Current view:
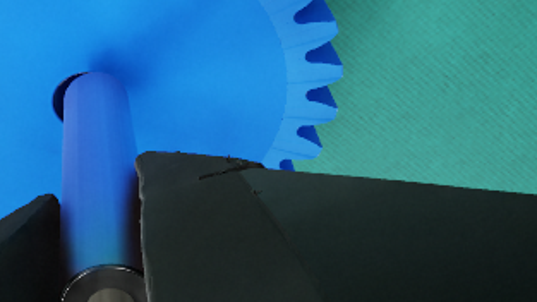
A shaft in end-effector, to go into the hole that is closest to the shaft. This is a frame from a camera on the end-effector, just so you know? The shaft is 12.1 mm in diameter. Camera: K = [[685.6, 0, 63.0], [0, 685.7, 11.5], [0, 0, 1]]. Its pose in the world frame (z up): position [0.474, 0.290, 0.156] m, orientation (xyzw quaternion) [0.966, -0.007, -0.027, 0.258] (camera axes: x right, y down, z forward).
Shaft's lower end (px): (96, 100)
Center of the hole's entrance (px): (89, 103)
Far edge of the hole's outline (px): (89, 130)
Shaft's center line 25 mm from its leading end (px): (101, 173)
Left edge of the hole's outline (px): (54, 102)
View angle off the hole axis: 37°
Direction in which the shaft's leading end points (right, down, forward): [0.01, -0.32, 0.95]
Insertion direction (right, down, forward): [0.05, -0.50, 0.87]
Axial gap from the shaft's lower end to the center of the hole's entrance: 5.9 mm
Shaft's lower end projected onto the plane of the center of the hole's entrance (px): (96, 82)
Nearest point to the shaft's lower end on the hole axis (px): (89, 122)

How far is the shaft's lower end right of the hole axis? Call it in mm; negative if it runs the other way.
1.3

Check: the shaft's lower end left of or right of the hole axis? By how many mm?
1.3 mm right

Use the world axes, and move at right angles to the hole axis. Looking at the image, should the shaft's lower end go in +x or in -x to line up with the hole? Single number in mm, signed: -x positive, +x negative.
1.4

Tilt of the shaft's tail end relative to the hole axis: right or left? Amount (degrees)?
2° right

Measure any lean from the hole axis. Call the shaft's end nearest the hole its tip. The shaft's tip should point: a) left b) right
b

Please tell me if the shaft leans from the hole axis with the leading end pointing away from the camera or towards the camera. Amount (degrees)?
11° away

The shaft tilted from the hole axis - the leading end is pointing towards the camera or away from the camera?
Away

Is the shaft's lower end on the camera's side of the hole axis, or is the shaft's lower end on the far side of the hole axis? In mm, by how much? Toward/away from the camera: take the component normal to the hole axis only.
5.1 mm to the camera's side

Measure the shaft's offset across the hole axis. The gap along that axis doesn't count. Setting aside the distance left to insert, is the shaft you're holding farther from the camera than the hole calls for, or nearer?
Nearer

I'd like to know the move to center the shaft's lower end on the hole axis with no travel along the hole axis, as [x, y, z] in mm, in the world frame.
[-1.4, -5.1, 0.0]

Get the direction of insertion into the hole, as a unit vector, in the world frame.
[0.00, 0.00, -1.00]
